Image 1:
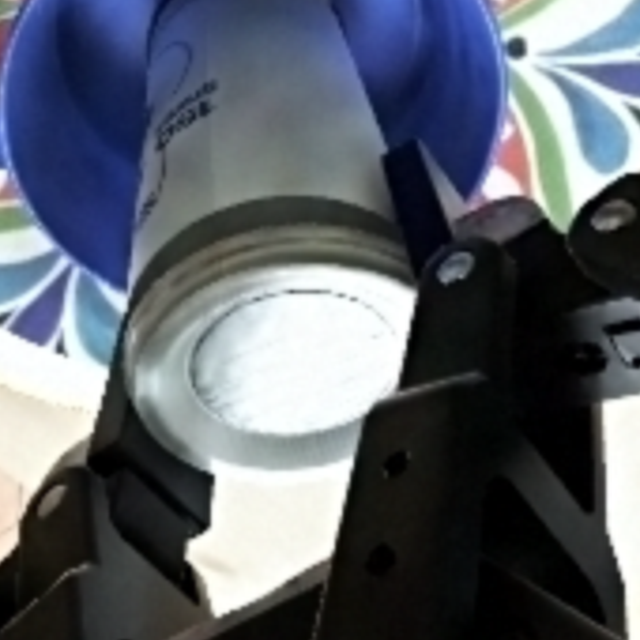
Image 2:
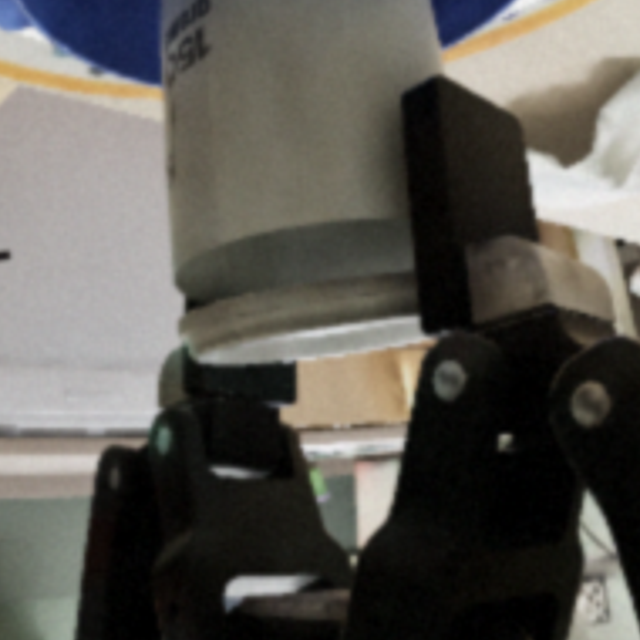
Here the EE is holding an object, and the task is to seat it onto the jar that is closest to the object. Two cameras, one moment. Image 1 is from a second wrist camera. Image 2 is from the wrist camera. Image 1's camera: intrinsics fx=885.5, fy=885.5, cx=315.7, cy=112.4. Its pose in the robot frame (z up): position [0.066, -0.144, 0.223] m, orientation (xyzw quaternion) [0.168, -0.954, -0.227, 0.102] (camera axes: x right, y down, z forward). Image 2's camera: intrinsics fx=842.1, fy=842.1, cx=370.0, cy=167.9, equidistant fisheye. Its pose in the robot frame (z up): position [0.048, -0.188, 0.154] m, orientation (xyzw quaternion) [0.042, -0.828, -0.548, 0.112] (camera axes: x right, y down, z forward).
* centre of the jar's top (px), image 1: (287, 329)
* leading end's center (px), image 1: (295, 352)
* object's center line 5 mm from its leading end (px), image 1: (298, 379)
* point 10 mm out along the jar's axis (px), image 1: (293, 376)
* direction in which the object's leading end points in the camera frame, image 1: [-0.11, -0.55, 0.83]
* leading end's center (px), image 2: (336, 305)
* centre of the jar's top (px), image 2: (328, 272)
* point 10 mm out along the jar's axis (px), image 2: (336, 333)
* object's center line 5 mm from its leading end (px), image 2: (341, 336)
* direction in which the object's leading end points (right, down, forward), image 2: [-0.15, -0.95, 0.29]
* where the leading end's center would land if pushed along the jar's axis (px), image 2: (332, 271)
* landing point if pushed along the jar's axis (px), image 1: (291, 327)
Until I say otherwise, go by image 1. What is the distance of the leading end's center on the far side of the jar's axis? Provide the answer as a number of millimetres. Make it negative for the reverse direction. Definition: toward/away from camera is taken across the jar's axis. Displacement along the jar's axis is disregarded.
-0.3
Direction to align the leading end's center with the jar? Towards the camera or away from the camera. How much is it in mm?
away, 0.3 mm
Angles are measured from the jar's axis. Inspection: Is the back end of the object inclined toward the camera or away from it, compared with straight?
The back end is inclined 5° away from the camera.
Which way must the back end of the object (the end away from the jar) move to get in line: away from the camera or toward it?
Toward it
